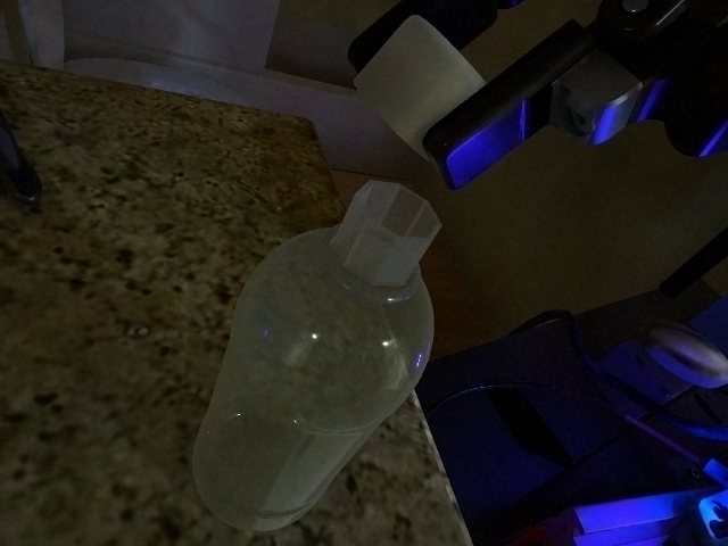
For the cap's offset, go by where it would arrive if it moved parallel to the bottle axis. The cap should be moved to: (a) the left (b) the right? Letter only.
b
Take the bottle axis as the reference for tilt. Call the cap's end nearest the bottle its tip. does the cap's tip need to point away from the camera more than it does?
yes
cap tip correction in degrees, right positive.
16.8
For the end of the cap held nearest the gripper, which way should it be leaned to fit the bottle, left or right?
left
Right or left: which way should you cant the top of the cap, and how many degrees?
Left, 16.8 degrees
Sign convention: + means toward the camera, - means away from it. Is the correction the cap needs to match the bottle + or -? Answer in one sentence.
The correction is +.
